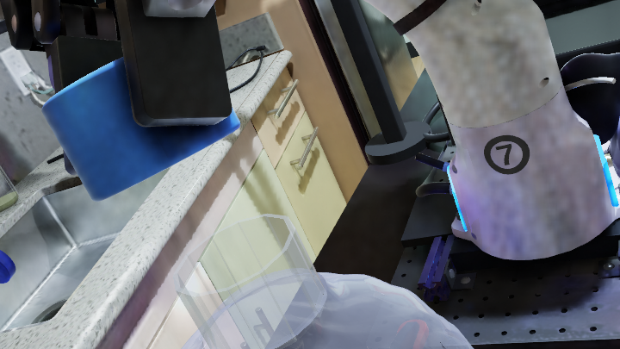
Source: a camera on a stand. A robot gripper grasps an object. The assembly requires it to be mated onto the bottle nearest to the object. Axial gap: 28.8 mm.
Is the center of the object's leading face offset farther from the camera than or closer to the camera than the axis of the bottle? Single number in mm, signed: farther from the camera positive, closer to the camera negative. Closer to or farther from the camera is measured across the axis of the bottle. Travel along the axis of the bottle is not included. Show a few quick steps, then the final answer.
Bottom at (170, 164), bottle at (233, 252)
Gap along the axis ≈ 28.8 mm
Pushed straight on, it lands at (219, 254)
Its miss has a component of 5.1 px farther from the camera
Scale that way ≈ 1.59 px/mm
Offset = 5.1 / 1.59 = 3.2 mm
Answer: 3.2
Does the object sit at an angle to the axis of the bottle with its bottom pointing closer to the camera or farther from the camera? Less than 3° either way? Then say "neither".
closer
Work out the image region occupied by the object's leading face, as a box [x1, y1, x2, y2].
[95, 126, 241, 204]
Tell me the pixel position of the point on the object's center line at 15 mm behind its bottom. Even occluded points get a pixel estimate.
(141, 112)
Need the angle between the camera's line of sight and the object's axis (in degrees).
88
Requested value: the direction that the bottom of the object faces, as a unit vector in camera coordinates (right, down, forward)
[0.46, 0.88, 0.15]
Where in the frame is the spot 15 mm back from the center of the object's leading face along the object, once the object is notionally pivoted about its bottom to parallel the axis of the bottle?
(141, 113)
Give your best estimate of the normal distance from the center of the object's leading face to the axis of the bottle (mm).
4.8
